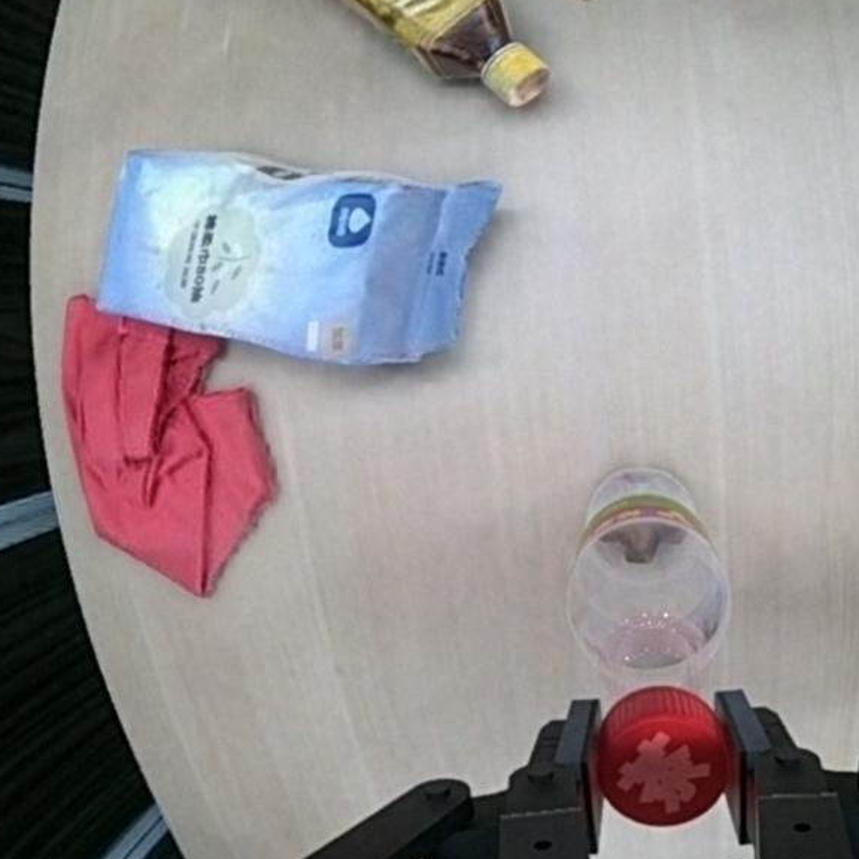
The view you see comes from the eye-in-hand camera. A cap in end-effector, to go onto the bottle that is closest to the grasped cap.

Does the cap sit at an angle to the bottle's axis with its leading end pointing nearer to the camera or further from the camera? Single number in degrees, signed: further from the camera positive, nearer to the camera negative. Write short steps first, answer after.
If it were straight, the cap would be seen about 33° from end-on
It's seen about 26° from end-on
Its back end leans 33 - 26 = 7° nearer to the camera, so its leading end points further from the camera
Answer: 7
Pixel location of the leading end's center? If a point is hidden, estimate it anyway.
(660,742)
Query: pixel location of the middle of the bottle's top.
(656,688)
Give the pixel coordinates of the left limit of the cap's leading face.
(598,746)
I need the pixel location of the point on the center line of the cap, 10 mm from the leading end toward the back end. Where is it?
(662,762)
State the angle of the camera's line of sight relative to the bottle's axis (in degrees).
28
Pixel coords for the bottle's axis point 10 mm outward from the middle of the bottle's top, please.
(658,706)
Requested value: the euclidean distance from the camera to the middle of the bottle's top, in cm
17.5 cm
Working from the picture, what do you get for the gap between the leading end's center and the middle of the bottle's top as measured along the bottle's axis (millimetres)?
26.9
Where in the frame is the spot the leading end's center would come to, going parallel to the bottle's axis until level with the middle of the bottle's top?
(656,688)
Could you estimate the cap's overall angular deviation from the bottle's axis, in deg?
7
